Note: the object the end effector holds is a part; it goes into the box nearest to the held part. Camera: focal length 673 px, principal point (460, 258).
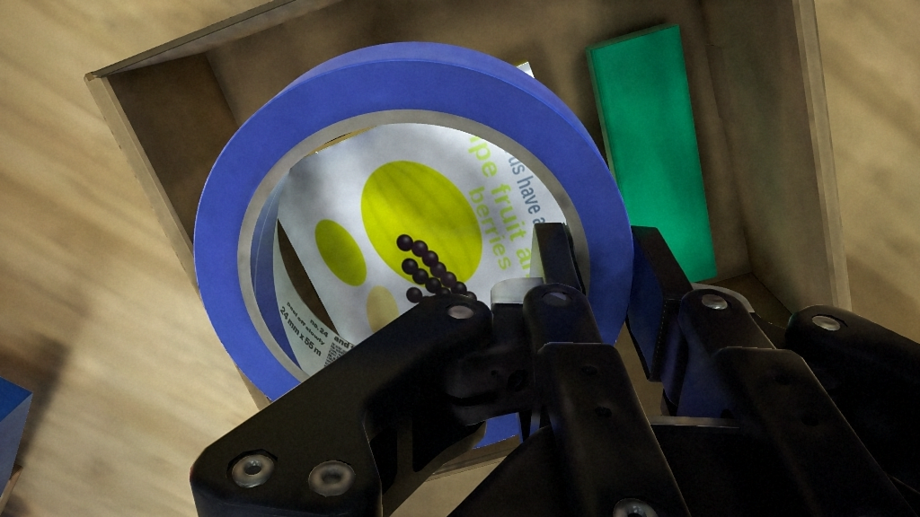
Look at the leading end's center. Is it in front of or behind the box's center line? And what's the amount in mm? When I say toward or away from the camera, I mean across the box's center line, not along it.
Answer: In front, 1.6 mm

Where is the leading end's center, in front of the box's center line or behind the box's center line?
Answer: In front

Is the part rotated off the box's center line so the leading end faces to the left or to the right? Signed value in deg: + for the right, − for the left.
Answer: 1

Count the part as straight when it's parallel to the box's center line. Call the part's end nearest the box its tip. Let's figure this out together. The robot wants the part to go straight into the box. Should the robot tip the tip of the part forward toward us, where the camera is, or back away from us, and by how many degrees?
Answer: Back away from us, 4 degrees.

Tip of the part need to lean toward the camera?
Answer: No
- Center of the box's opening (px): (505, 242)
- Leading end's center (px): (421, 241)
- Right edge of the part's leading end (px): (615, 243)
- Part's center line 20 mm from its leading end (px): (415, 275)
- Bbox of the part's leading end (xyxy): [228, 42, 616, 398]
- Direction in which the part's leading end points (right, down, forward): [0.02, -0.43, 0.90]
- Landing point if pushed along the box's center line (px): (422, 236)
